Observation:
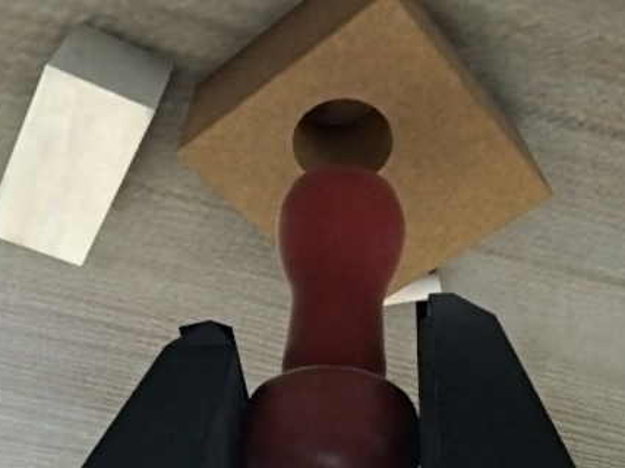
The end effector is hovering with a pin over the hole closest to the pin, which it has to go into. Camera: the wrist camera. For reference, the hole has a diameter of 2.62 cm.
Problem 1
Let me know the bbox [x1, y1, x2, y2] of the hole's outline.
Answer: [292, 98, 392, 185]
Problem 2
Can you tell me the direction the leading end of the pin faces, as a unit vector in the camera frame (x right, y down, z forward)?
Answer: [0.04, -0.67, 0.75]
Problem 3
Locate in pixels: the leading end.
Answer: [342, 202]
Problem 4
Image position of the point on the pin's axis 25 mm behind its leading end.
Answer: [336, 310]
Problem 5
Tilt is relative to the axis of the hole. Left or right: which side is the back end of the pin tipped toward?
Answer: Left
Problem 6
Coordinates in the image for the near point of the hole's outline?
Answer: [338, 98]
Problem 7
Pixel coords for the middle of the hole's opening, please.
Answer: [342, 143]
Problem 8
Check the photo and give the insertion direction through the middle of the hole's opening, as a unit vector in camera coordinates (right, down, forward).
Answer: [-0.05, -0.48, 0.87]
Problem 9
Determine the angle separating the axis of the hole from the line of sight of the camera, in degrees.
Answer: 31
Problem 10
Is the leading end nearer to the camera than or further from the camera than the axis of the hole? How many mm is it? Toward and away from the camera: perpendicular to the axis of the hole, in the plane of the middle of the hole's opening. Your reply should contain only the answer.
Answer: 9 mm nearer
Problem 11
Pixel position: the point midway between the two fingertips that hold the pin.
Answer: [332, 365]
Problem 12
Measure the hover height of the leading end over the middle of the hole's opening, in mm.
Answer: 38
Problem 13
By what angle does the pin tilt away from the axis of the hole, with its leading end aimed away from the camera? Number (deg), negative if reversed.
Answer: -12
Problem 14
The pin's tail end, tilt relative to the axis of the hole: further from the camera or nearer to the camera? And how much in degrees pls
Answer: 12 degrees further
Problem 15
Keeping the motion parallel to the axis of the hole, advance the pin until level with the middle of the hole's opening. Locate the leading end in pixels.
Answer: [334, 112]
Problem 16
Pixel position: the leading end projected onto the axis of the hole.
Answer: [352, 238]
